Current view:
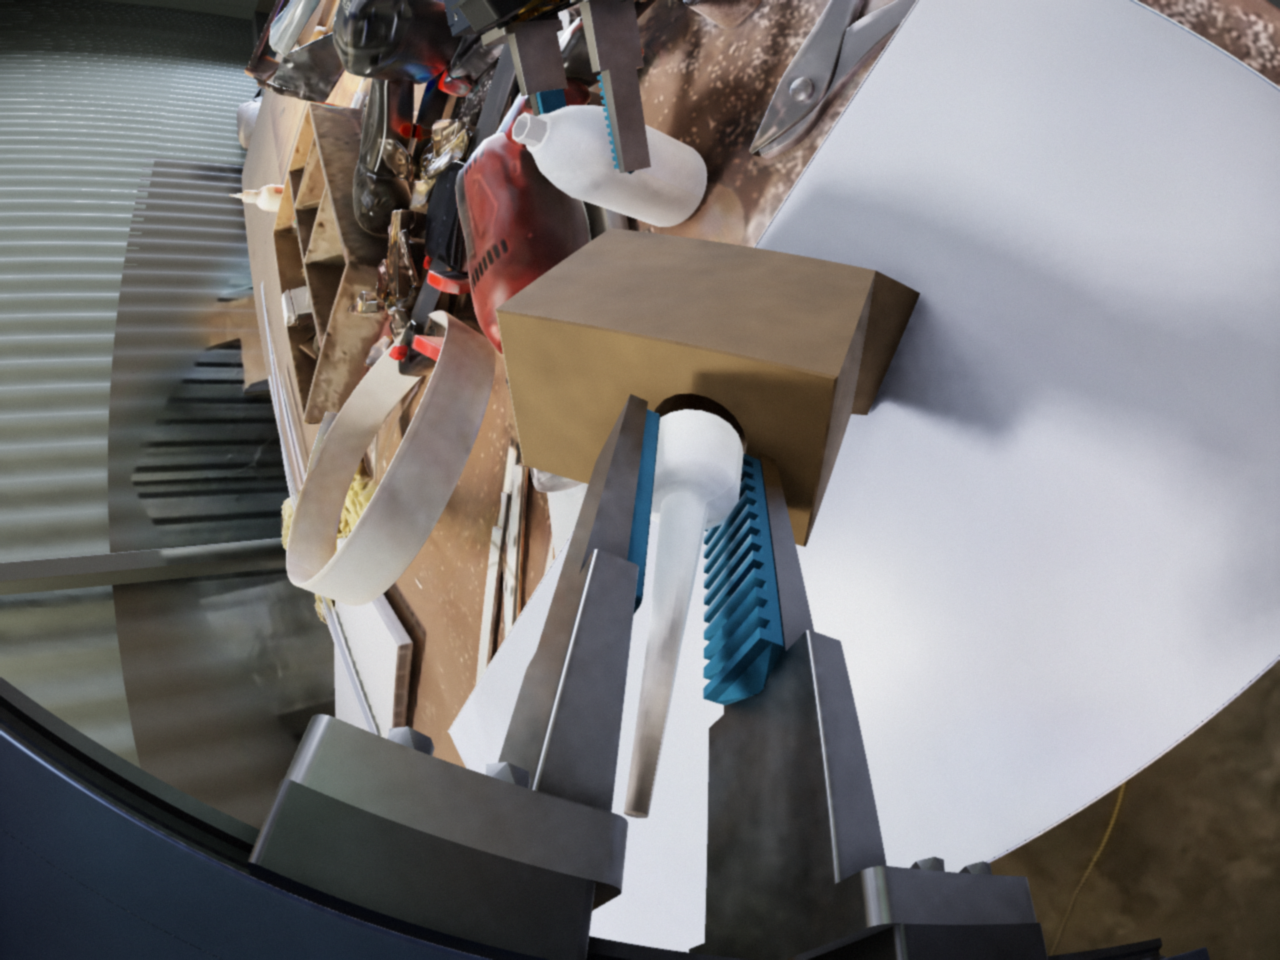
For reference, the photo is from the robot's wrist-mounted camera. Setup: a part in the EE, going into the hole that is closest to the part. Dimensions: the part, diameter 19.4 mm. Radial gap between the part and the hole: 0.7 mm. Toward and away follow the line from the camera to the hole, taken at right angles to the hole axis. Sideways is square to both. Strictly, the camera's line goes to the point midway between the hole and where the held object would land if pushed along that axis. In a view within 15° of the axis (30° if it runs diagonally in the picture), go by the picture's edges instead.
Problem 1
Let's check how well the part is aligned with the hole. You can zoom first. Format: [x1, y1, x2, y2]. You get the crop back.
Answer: [360, 200, 950, 790]
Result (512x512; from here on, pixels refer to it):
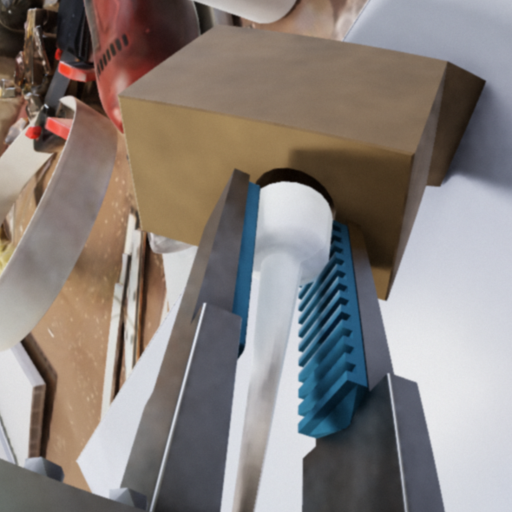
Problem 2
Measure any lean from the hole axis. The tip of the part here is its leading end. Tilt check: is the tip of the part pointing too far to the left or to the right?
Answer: left
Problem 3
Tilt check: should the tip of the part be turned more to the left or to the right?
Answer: right
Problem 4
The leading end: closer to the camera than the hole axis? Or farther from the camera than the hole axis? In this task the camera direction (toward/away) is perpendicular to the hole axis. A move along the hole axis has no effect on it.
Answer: closer
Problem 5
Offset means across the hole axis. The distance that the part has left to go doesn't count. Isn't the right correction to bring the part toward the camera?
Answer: No
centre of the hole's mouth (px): [293, 205]
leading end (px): [289, 215]
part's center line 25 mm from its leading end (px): [276, 301]
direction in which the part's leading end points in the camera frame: [0.15, -0.70, 0.70]
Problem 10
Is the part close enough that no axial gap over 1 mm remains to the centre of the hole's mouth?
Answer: no
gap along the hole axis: 7.3 mm
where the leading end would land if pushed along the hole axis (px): [300, 197]
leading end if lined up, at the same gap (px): [281, 224]
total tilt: 16°
